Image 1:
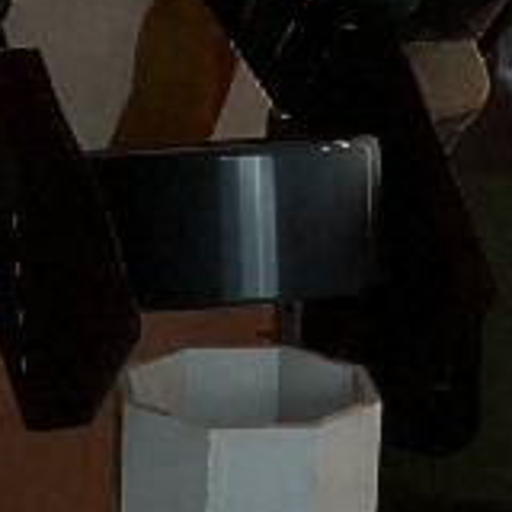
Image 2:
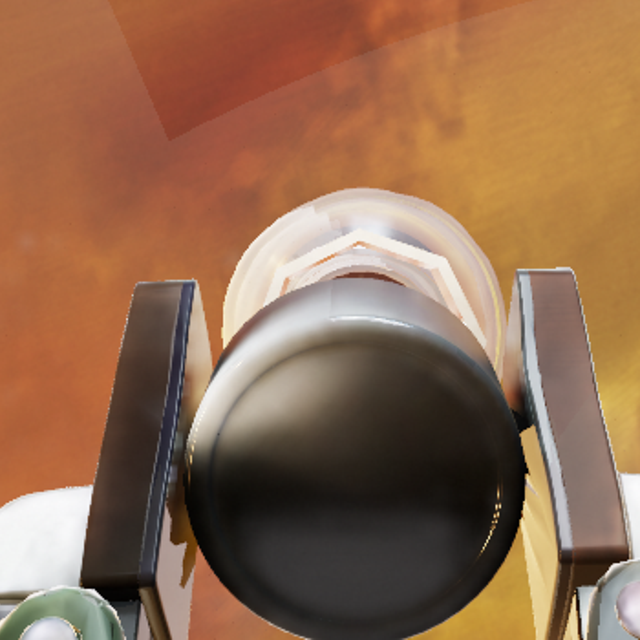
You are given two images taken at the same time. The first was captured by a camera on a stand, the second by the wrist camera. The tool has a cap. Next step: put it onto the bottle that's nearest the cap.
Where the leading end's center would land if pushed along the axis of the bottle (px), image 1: (228, 360)
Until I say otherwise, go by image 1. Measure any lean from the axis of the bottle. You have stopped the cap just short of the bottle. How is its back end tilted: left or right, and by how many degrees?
Left, 7.1°
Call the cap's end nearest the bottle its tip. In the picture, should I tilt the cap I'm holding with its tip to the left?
Yes
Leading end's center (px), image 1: (230, 296)
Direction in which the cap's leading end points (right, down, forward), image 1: [0.06, 0.99, 0.12]
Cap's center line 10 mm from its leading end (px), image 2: (355, 456)
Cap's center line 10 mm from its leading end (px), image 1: (222, 208)
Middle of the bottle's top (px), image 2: (365, 349)
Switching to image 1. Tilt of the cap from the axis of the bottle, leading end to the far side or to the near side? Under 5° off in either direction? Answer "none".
Near side
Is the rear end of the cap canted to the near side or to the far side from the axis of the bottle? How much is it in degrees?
13.3° to the far side
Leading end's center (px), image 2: (354, 422)
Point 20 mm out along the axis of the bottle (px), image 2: (367, 357)
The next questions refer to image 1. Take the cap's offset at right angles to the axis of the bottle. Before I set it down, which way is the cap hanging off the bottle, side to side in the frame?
Left
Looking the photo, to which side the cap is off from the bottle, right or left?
Left
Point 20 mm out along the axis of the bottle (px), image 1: (256, 210)
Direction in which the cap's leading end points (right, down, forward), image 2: [-0.06, -0.11, 0.99]
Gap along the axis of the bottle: 7.6 mm
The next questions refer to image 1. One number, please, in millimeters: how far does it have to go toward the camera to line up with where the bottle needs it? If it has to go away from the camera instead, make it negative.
+7.8 mm
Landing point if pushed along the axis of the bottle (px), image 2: (354, 415)
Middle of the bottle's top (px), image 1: (249, 384)
